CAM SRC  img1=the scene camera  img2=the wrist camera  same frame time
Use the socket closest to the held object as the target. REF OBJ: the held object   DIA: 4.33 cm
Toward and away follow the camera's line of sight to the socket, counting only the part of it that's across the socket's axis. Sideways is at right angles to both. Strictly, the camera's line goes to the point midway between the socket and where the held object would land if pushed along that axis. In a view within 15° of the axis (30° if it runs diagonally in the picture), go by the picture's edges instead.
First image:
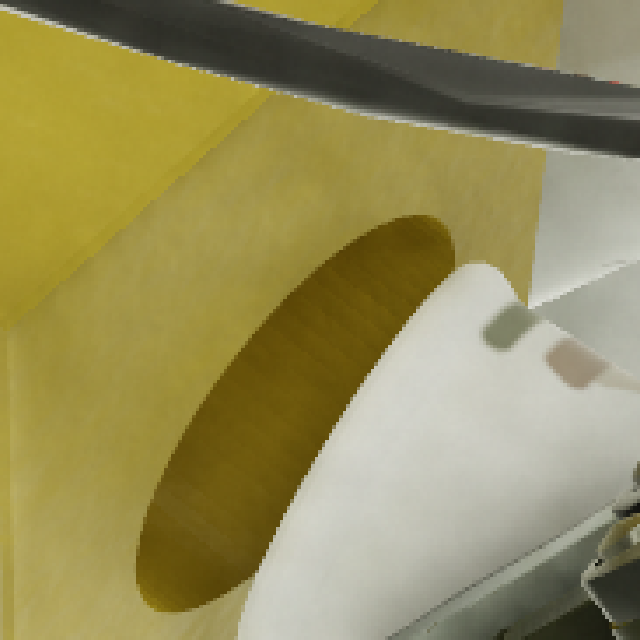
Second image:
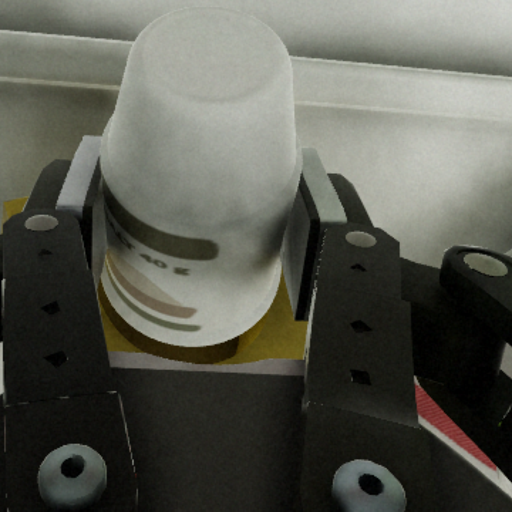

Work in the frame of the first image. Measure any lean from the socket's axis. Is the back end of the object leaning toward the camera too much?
No

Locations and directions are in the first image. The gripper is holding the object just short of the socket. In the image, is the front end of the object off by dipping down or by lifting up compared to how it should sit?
down

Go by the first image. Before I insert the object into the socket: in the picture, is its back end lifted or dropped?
Lifted

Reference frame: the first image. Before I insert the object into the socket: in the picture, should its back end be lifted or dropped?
Dropped
